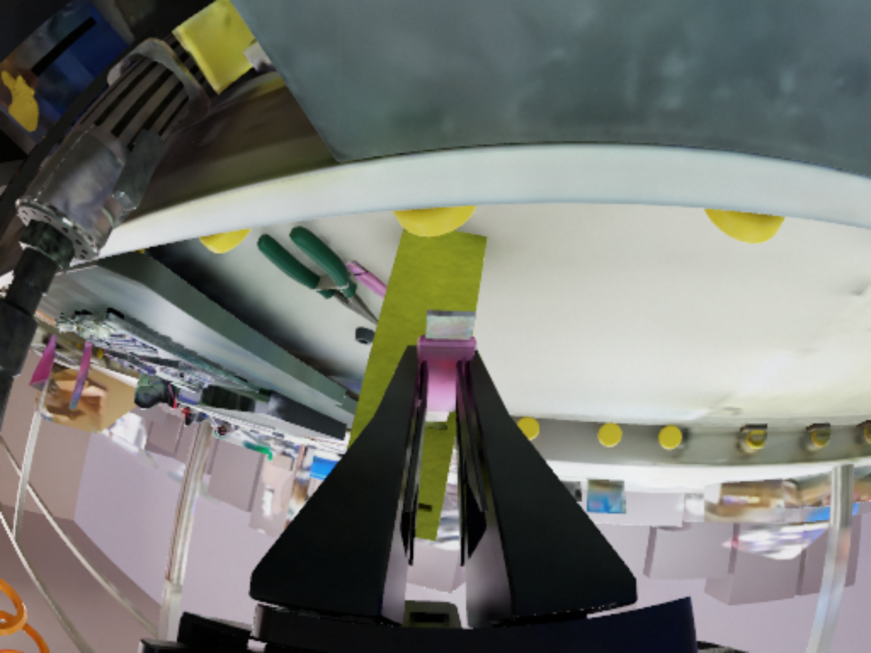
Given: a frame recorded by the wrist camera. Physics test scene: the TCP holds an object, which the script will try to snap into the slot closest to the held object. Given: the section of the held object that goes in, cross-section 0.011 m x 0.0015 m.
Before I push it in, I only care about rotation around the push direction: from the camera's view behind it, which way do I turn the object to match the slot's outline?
Clockwise
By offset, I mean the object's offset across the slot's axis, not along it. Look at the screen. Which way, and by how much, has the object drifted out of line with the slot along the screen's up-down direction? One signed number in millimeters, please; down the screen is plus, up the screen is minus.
-2 mm
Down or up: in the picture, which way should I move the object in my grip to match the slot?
down
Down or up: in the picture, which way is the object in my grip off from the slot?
up
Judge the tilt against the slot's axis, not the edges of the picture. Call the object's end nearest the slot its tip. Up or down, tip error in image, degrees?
Down 3.3°
